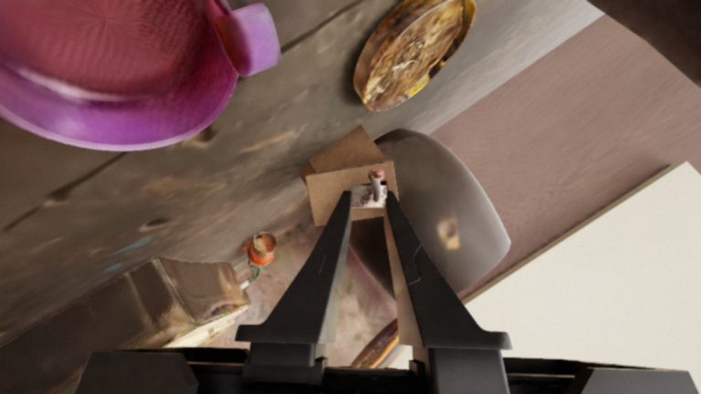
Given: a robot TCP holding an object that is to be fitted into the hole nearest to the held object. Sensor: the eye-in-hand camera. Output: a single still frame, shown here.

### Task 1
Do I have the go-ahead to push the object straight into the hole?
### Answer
Not yet. Tilt the object's tail end 3 degrees left and 13 degrees down in the image, pivoting on its leading end. Turn it 10 degrees counterclockwise, as seen from its tail end. Shift the object 3 mm right. Then push it straight in.
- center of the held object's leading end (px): (367, 197)
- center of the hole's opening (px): (373, 192)
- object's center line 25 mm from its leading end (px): (371, 193)
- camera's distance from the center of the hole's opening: 16.6 cm
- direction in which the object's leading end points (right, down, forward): [0.01, 0.08, 1.00]
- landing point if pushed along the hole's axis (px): (367, 192)
